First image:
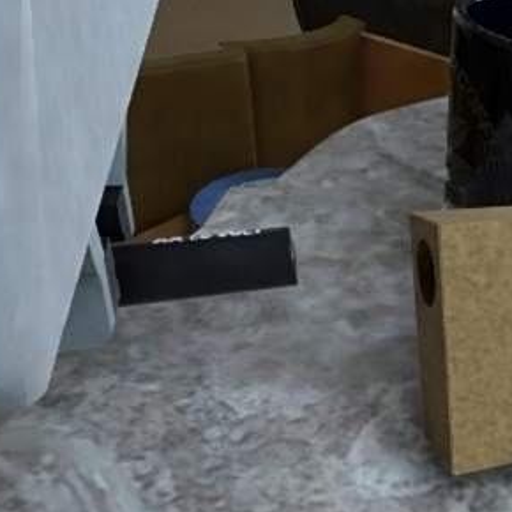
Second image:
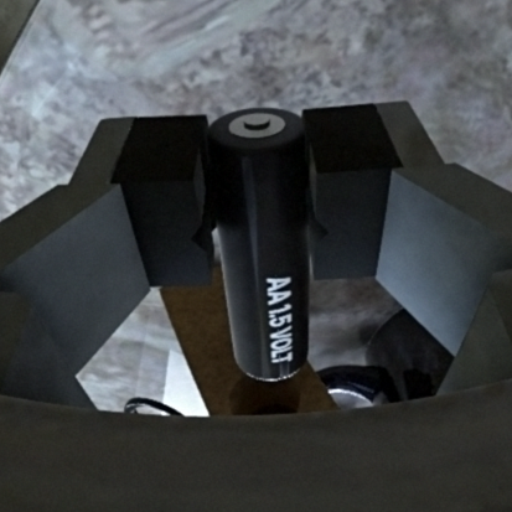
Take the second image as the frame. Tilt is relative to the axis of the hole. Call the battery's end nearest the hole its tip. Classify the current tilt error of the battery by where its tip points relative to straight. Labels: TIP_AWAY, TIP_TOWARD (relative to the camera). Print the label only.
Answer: TIP_TOWARD
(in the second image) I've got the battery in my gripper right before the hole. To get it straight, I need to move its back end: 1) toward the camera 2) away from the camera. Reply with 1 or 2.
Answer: 1
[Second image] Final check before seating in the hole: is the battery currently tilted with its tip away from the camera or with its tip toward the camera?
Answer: It is tilted with its tip 4° toward the camera.
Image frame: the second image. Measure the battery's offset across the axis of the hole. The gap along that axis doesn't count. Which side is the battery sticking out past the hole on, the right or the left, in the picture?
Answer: right
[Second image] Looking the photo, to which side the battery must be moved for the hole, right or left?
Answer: Left
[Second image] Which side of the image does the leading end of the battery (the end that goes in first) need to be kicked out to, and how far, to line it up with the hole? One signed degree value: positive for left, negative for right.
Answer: -6°
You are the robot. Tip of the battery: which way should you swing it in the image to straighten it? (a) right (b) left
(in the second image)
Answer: a
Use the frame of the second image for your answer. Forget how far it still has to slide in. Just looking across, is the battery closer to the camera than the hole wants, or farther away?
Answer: closer
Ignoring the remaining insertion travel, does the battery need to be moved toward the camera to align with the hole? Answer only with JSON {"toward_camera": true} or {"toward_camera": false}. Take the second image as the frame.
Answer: {"toward_camera": false}
